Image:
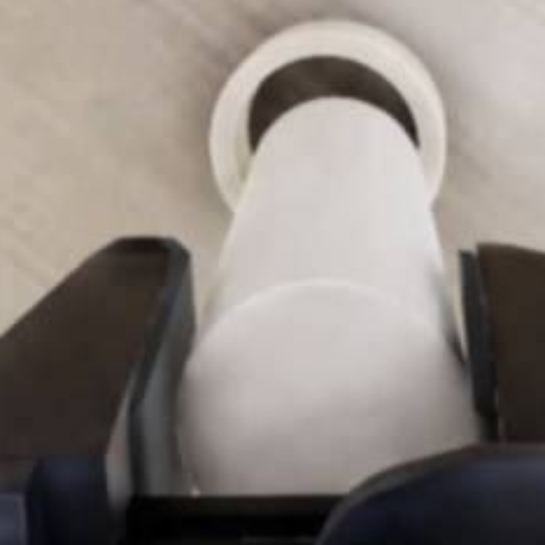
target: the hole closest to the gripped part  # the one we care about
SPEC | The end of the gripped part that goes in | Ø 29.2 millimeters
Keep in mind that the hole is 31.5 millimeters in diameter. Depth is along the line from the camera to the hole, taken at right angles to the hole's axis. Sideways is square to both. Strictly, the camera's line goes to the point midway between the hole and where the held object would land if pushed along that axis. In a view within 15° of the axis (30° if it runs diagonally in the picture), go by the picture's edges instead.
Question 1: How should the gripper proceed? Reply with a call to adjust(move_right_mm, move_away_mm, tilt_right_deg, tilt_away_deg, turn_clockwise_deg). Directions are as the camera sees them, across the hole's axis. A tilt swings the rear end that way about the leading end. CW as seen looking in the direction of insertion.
adjust(-3.7, -3.8, -4, 1, 0)
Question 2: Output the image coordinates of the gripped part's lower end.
[336, 181]
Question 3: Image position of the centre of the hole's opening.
[325, 148]
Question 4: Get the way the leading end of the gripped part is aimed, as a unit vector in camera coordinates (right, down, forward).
[0.07, -0.11, 0.99]
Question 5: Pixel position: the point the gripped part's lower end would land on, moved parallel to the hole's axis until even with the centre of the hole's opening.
[338, 176]
